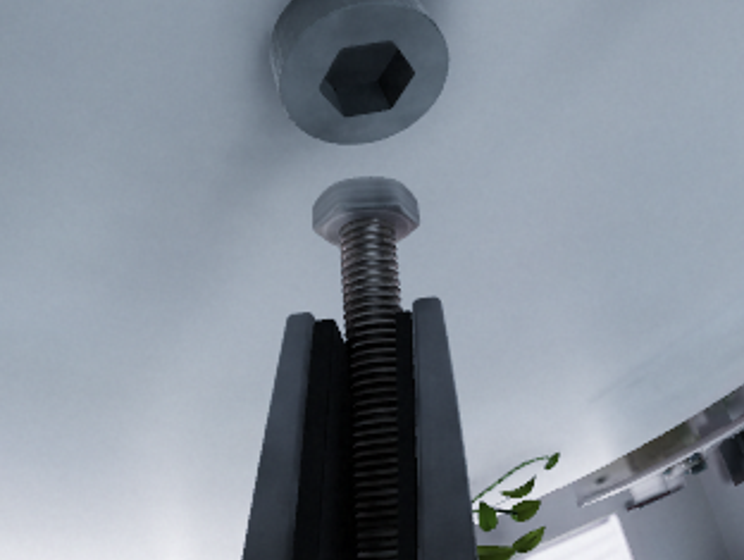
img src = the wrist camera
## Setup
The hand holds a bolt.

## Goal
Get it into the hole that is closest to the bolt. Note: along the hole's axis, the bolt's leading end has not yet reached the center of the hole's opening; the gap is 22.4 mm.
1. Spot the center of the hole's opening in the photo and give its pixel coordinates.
(367, 80)

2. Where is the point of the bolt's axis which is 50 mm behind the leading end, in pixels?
(384, 499)

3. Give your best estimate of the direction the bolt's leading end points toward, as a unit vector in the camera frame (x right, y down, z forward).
[-0.05, -0.92, 0.39]

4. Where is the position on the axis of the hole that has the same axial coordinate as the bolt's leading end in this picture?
(402, 158)

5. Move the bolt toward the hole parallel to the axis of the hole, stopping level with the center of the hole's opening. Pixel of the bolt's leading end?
(336, 120)

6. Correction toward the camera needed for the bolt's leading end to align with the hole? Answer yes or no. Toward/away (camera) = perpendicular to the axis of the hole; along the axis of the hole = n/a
yes

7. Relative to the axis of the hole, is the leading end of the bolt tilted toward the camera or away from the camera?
toward

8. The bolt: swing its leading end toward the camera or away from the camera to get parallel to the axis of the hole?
away

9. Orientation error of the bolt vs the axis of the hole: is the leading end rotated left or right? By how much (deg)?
right, 13.6 deg

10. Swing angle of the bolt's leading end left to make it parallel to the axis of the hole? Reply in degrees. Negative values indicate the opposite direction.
13.6
